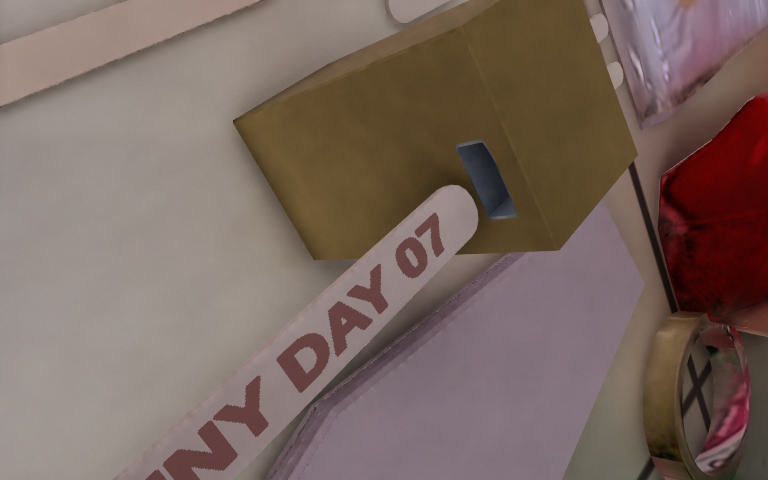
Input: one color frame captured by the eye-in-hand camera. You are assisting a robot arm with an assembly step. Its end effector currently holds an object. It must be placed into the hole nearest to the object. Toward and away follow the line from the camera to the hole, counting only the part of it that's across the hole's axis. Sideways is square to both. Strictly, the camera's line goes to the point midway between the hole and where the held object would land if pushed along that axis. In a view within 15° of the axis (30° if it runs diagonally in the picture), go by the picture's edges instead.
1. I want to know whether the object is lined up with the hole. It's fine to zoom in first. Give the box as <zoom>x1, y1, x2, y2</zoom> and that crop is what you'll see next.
<zoom>320, 100, 580, 360</zoom>
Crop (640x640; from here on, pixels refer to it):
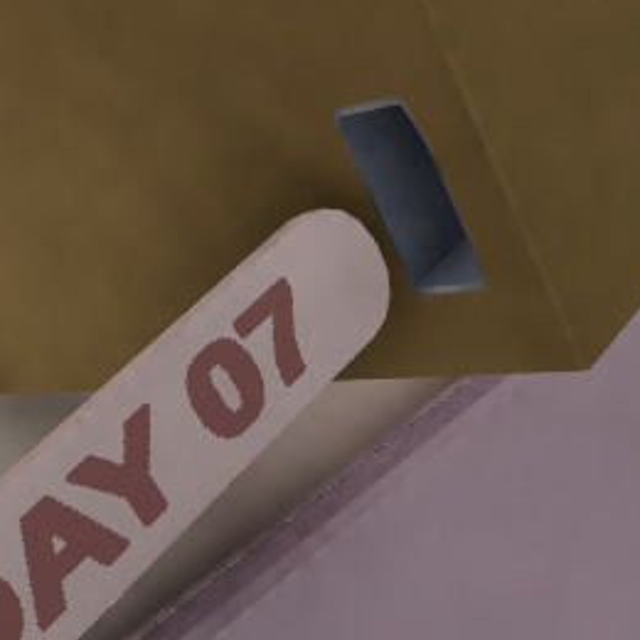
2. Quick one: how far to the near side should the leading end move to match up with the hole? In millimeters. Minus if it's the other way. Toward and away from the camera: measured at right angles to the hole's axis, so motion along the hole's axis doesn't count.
4
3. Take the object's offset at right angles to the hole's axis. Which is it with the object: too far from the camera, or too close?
Too far from the camera, 4 mm.
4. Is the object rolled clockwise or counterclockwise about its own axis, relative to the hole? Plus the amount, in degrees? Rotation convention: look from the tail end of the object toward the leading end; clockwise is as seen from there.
Counterclockwise, 6°
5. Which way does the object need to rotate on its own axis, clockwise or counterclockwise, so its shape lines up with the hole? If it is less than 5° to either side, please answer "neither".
Clockwise
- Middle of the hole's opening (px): (411,199)
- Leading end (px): (367,244)
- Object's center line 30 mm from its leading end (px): (93,506)
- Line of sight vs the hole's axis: 46°
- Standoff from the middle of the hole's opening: 3 mm
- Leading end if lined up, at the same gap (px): (391,218)
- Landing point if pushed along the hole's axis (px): (386,226)
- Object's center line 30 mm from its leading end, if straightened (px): (91,506)
